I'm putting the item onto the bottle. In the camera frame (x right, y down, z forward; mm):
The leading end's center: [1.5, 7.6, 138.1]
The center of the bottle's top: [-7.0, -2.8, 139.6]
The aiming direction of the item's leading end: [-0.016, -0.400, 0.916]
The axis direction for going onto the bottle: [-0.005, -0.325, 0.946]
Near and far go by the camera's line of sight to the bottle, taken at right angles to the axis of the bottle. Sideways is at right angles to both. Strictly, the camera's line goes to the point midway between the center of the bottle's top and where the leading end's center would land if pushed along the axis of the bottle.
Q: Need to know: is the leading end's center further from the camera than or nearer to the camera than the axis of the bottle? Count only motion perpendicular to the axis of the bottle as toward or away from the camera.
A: Further

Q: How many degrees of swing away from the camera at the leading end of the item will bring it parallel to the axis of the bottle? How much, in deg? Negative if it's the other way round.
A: +5

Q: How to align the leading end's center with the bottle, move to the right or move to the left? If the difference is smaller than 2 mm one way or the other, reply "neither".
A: Left

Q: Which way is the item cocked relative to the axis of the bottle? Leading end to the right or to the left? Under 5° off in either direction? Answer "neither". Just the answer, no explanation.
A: neither
